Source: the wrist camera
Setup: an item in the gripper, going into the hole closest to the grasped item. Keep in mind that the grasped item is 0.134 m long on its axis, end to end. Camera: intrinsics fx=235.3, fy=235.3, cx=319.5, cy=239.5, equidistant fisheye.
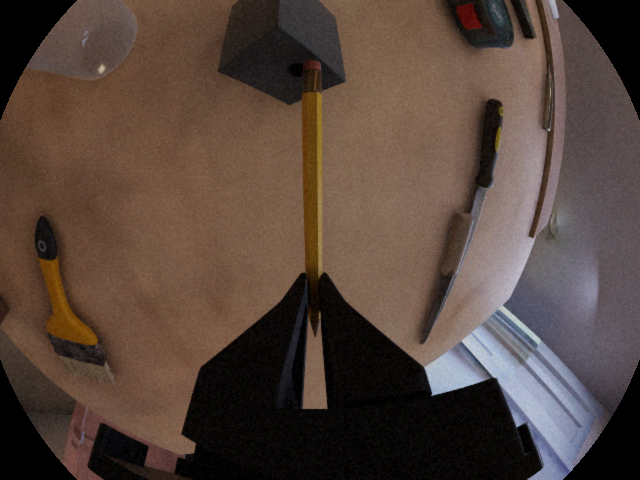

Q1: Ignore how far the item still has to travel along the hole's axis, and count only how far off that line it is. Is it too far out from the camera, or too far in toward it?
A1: Too far in toward the camera, 9.3 mm.
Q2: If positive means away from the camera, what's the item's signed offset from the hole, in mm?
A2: -9.3 mm
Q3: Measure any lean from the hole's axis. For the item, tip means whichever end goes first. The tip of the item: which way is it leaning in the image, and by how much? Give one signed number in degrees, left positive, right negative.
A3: -3°
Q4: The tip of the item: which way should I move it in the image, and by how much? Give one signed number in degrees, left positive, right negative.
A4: 3°
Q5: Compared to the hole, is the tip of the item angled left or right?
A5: Right.
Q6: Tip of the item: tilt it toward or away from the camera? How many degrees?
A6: Away, 20°
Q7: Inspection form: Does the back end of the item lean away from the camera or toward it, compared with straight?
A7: The back end leans 20° away from the camera.
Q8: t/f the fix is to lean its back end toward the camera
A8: true
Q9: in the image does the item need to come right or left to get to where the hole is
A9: left
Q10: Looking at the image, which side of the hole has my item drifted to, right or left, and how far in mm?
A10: Right, 5.6 mm
